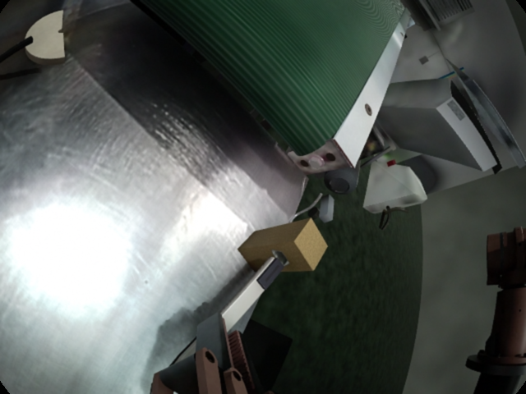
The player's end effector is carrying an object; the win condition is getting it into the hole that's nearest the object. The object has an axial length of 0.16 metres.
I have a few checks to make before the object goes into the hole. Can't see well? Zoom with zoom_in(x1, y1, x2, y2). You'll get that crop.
zoom_in(210, 230, 310, 330)
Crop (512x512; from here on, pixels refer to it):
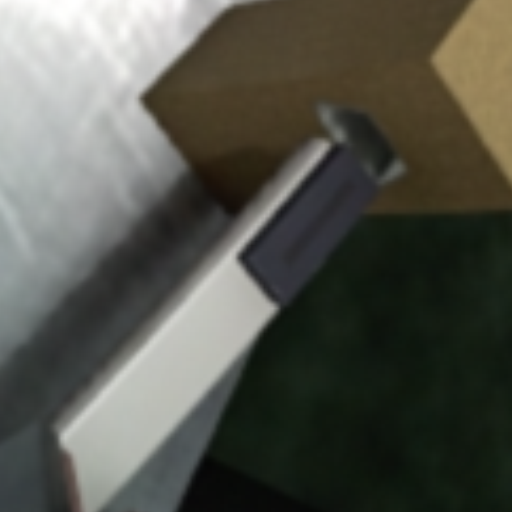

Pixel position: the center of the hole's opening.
[362, 143]

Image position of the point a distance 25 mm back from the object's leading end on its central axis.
[260, 267]

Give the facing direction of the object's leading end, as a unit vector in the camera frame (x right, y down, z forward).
[0.60, -0.53, 0.61]

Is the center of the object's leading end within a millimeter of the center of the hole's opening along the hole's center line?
No

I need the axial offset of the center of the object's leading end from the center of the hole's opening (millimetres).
5.2

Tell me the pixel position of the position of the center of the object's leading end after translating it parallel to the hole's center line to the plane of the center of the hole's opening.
[362, 145]

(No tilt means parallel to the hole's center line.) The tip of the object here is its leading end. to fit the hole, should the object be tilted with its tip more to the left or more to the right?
left

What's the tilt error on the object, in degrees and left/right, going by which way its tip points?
2° right

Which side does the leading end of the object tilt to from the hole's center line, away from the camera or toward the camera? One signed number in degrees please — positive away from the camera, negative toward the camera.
-4

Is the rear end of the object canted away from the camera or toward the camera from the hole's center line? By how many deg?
4° away
